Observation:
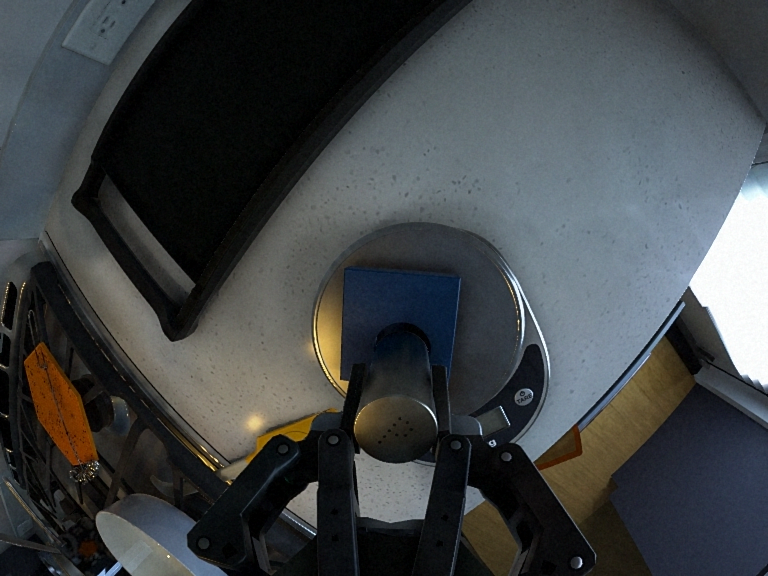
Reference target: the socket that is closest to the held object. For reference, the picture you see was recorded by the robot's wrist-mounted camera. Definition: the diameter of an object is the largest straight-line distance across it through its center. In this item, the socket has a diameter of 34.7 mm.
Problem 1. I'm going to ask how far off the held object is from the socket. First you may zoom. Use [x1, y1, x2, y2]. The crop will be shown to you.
[310, 300, 480, 470]
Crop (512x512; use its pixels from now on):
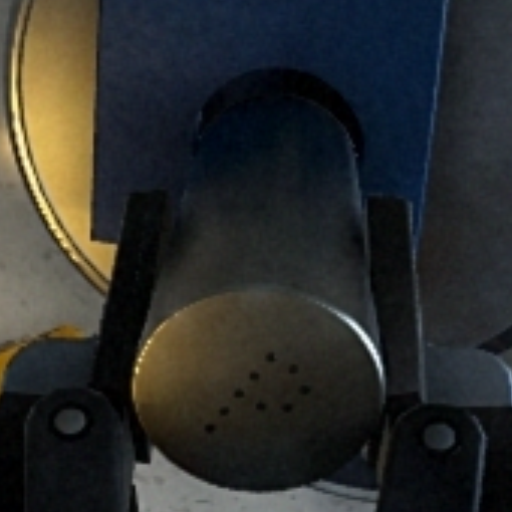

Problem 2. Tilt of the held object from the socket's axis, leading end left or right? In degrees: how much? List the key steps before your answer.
Leading end at (275, 170)
50 mm back along its center line: (266, 285)
If it were straight, that would be at (247, 281)
The difference has a component of 19.6 px right
At about 6.61 px/mm, that's 19.6 / 6.61 = 3.0 mm
Its back end leans asin(3.0 / 50) = 3° that way, so its leading end points left
Answer: left, 3°

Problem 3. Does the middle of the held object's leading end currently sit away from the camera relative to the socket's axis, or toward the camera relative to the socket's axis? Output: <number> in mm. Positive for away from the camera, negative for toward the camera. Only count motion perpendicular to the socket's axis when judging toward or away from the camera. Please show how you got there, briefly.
Leading end at (275, 170), socket at (277, 151)
Gap along the axis ≈ 4.5 mm
Pushed straight in, it lands at (276, 163)
Its miss has a component of 11.7 px away from the camera
Scale that way ≈ 4.69 px/mm
Offset = 11.7 / 4.69 = 2.5 mm
Answer: 2.5
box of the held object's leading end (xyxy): [192, 92, 357, 245]
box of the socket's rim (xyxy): [191, 68, 363, 230]
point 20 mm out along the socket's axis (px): (268, 186)
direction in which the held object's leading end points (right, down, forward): [0.07, -0.16, 0.98]
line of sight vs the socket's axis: 19°
